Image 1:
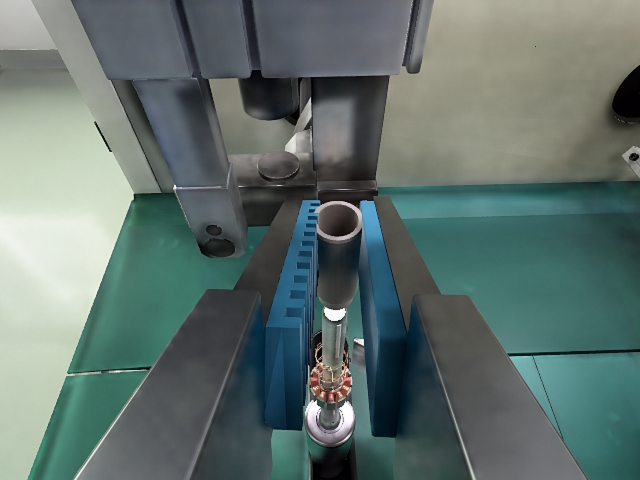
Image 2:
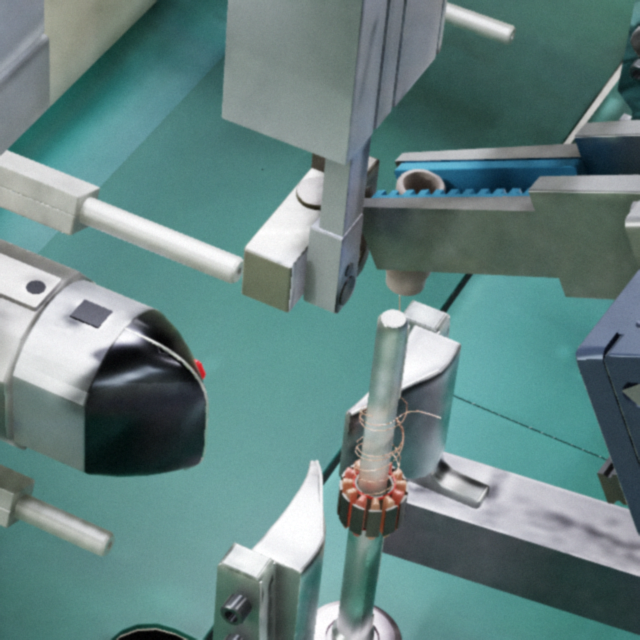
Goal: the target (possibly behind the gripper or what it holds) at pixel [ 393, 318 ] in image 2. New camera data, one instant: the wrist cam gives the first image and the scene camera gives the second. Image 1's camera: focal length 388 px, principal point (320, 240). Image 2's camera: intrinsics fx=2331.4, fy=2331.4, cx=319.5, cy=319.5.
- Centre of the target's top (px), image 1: (334, 310)
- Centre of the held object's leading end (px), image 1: (335, 294)
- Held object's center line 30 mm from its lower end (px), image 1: (337, 221)
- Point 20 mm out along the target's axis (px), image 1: (336, 272)
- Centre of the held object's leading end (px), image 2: (405, 282)
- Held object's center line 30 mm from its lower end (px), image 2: (421, 186)
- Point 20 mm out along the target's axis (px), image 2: (401, 255)
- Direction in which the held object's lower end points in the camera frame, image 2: [-0.09, 0.70, 0.71]
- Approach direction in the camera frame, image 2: [-0.07, 0.72, 0.69]
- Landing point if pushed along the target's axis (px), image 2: (400, 321)
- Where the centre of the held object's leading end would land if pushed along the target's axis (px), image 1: (334, 316)
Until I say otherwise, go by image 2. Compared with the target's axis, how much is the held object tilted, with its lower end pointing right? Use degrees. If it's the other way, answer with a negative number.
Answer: -1
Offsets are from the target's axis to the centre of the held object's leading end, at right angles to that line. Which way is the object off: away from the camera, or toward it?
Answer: toward
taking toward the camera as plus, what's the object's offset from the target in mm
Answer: +0.7 mm
